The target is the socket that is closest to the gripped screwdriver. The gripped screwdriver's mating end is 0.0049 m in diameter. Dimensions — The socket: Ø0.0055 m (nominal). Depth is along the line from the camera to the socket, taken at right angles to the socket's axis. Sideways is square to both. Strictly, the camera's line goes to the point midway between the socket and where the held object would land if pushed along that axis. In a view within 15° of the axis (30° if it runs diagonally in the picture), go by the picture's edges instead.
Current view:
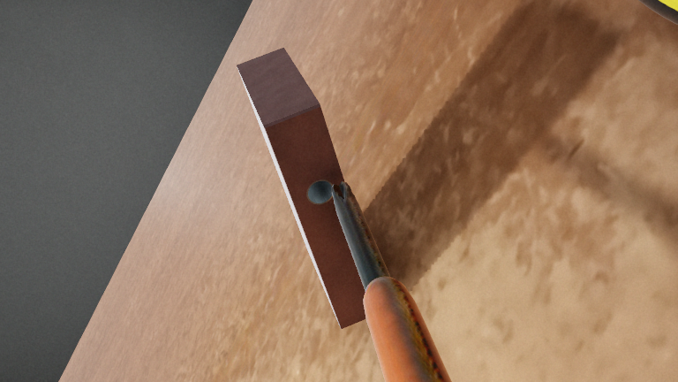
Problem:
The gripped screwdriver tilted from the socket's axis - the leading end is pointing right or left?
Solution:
right
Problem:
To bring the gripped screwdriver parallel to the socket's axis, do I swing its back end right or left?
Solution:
right
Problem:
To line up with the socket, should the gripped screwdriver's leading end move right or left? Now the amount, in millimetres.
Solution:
left, 4 mm
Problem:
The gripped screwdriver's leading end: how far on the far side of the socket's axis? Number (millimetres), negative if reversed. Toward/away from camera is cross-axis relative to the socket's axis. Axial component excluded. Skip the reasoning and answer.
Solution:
0
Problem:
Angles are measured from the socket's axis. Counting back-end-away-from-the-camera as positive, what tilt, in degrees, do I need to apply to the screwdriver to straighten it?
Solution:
5 degrees
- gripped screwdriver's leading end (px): (339, 187)
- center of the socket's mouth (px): (320, 192)
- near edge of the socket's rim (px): (315, 182)
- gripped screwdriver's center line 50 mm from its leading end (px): (402, 344)
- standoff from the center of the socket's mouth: 2 mm
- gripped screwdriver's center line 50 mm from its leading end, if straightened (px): (432, 353)
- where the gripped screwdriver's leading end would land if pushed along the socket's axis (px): (336, 182)
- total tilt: 6 deg
